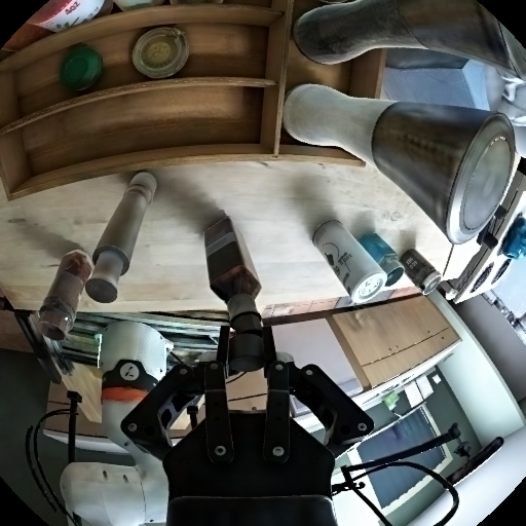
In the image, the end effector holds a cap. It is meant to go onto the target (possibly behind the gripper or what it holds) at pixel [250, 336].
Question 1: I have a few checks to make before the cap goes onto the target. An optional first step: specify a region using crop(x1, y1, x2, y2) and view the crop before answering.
crop(170, 290, 280, 400)
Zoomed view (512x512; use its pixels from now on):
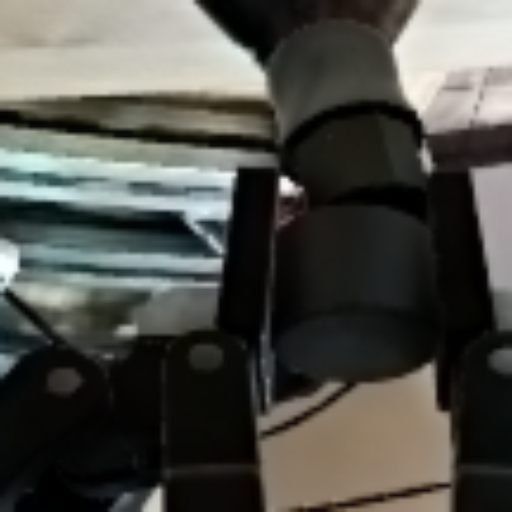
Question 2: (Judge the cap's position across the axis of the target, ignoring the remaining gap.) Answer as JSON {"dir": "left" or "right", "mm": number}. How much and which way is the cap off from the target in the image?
{"dir": "left", "mm": 4}
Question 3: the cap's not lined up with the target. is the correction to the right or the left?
to the right
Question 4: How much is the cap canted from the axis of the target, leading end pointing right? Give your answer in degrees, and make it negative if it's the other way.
+12
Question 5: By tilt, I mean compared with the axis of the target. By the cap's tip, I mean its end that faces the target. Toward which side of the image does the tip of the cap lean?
Right
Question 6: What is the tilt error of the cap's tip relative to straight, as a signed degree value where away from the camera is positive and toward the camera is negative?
+3°
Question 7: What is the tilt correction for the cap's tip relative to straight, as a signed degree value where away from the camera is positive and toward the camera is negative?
-3°
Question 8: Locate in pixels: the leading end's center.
(354, 248)
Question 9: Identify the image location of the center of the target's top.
(372, 218)
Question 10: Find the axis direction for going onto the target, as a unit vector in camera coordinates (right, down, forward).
[-0.26, -0.63, 0.73]
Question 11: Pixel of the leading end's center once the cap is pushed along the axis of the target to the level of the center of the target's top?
(346, 216)
